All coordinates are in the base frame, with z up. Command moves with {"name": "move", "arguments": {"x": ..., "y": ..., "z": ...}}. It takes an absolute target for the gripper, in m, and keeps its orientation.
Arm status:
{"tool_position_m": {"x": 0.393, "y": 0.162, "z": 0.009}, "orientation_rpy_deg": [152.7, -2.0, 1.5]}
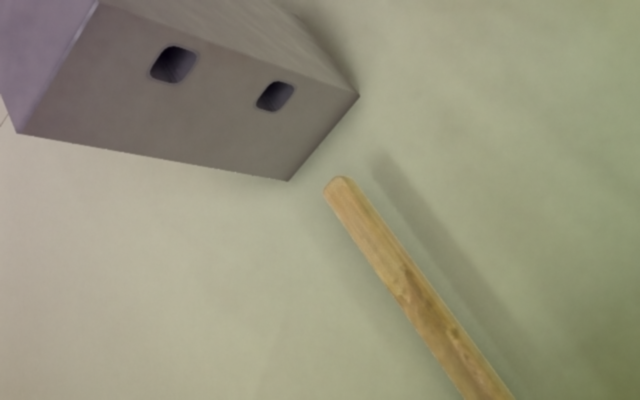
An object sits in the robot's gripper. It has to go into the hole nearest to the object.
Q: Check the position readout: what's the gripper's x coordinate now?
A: 0.393
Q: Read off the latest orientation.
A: [152.7, -2.0, 1.5]
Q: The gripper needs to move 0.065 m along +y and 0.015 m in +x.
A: {"name": "move", "arguments": {"x": 0.408, "y": 0.227, "z": 0.009}}
